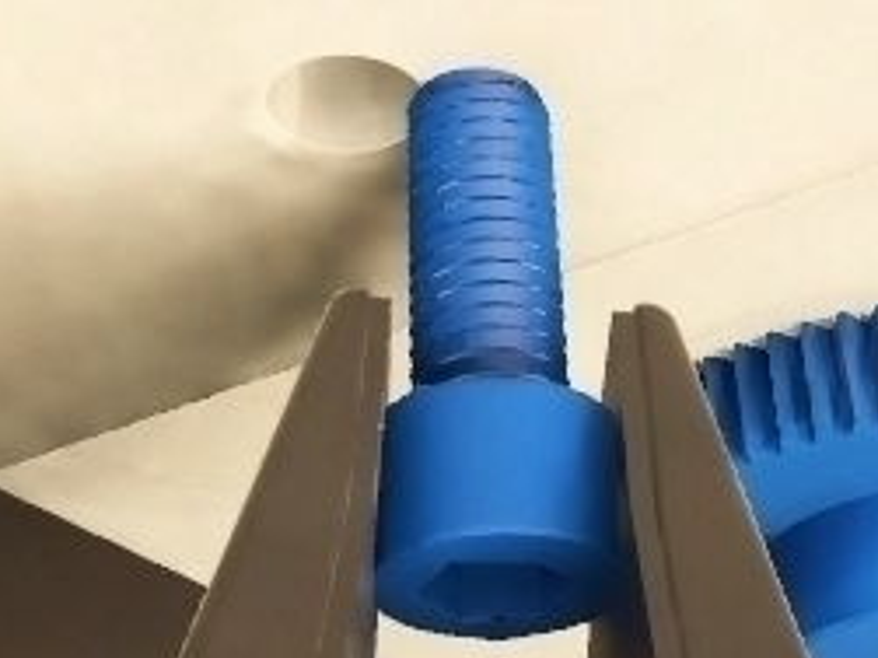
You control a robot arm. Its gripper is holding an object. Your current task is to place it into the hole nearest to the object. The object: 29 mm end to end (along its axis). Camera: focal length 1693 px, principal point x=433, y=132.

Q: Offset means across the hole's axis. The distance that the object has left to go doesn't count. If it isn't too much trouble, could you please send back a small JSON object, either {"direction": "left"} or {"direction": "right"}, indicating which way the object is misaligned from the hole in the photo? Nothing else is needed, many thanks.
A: {"direction": "right"}
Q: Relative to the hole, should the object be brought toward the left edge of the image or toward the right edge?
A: It should be brought toward the left edge.
